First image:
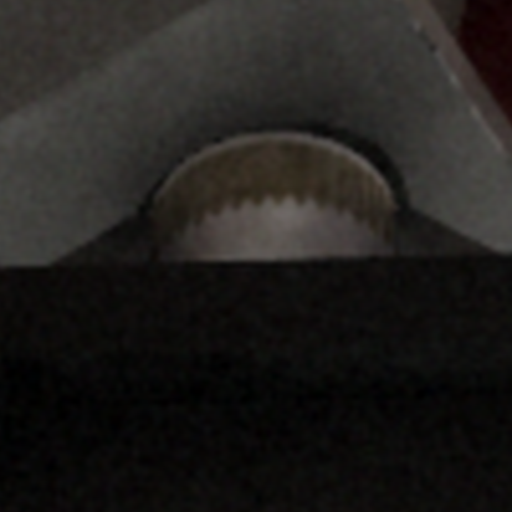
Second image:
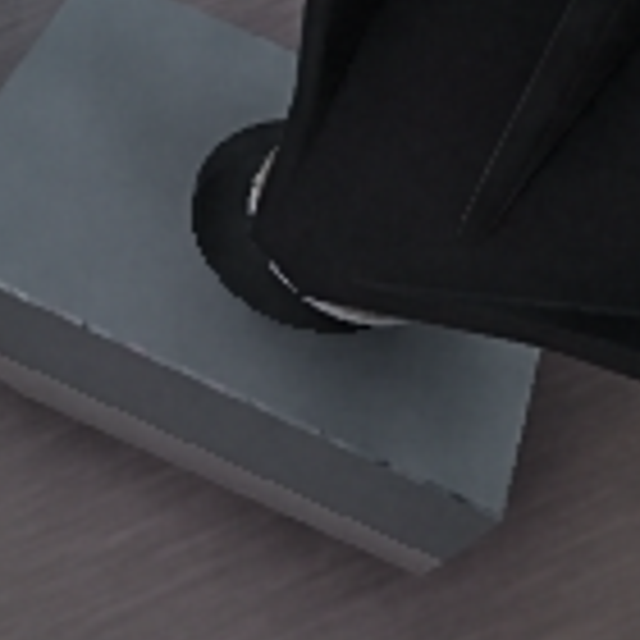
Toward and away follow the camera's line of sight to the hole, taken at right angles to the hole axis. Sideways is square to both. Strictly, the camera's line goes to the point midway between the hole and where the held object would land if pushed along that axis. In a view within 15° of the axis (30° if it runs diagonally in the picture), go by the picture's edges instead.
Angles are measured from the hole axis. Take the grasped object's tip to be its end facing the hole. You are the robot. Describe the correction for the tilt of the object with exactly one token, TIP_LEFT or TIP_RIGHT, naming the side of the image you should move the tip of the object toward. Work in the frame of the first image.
TIP_LEFT

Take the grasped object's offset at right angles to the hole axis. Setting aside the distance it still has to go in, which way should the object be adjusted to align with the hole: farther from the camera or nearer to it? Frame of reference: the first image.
Farther

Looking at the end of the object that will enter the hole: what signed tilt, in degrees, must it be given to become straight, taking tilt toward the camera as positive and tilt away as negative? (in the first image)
2°

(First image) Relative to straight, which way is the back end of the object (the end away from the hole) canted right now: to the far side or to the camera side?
Camera side

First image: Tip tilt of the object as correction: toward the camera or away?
As correction, the tip should be tilted 2° toward the camera.
